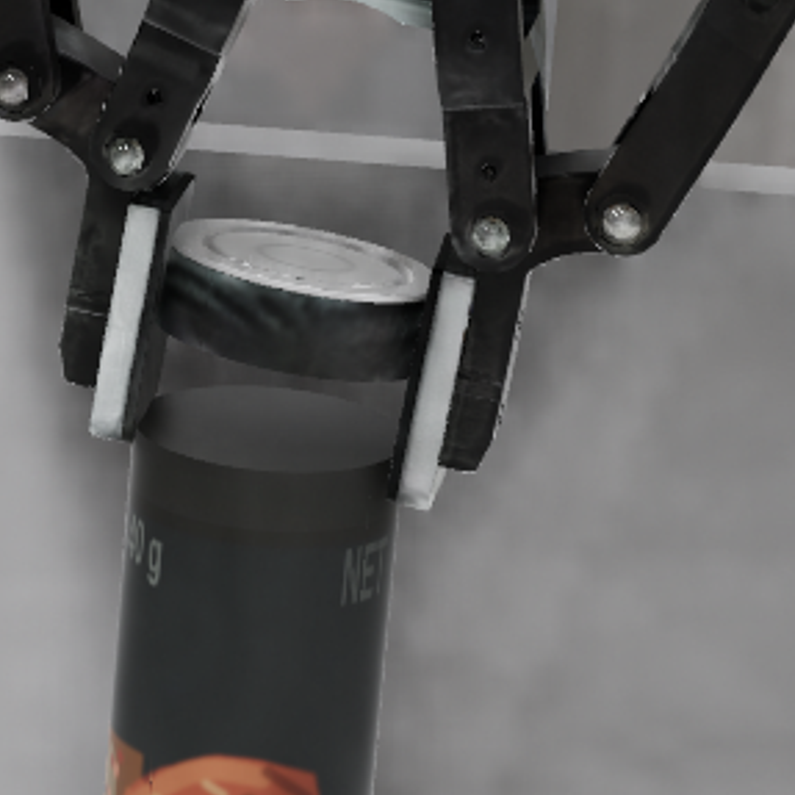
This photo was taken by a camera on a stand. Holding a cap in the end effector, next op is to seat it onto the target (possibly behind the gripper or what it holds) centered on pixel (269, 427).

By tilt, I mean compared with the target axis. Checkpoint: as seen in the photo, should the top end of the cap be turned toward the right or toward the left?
left

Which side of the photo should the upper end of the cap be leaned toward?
The left.

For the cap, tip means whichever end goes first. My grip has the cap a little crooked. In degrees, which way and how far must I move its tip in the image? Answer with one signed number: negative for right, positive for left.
-6°

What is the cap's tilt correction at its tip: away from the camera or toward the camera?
The tip needs 4° away from the camera.

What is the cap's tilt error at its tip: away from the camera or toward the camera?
The tip is off by 4° toward the camera.

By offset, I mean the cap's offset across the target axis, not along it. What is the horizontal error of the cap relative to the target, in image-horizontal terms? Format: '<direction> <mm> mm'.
right 1.8 mm
